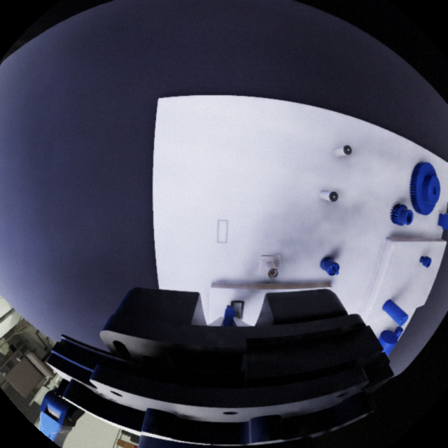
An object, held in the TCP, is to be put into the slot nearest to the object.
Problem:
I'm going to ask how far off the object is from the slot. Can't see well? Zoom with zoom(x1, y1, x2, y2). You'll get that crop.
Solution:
zoom(180, 260, 280, 360)
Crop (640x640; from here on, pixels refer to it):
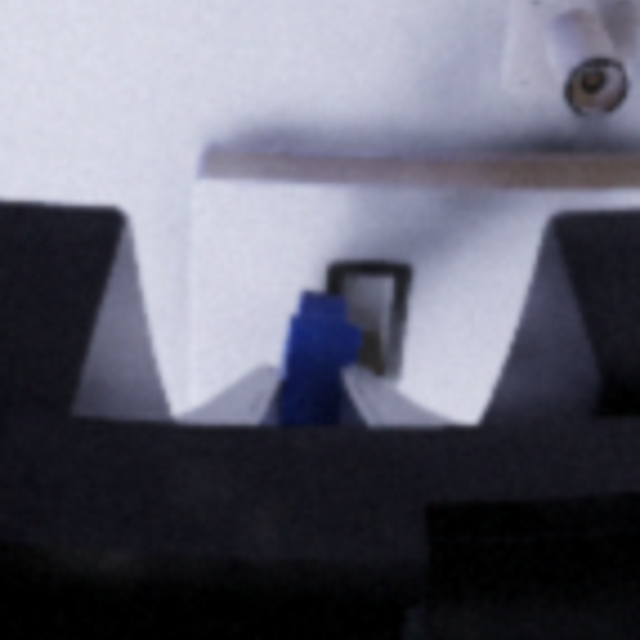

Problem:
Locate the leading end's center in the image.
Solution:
[311, 346]

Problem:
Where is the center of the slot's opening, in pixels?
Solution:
[363, 327]

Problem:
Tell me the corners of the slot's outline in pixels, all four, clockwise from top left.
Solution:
[342, 274], [396, 276], [383, 376], [333, 375]

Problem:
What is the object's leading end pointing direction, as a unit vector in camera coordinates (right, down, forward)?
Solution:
[0.04, -0.10, 0.99]

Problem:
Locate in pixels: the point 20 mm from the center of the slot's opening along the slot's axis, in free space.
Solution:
[367, 420]

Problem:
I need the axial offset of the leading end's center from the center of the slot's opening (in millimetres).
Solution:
4.7 mm

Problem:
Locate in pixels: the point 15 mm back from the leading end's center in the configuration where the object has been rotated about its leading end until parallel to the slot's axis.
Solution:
[309, 417]

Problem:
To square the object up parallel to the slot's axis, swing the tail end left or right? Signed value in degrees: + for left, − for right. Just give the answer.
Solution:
0

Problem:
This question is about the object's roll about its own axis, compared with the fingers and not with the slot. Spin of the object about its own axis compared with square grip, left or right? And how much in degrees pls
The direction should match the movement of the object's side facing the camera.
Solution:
right, 10 degrees

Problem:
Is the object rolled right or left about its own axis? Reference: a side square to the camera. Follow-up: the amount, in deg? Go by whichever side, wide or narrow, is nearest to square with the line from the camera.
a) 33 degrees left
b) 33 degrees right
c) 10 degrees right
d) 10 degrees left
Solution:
c

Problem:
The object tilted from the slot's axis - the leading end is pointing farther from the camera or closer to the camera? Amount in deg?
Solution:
farther, 8 degrees

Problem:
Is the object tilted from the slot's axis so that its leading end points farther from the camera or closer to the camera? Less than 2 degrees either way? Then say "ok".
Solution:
farther
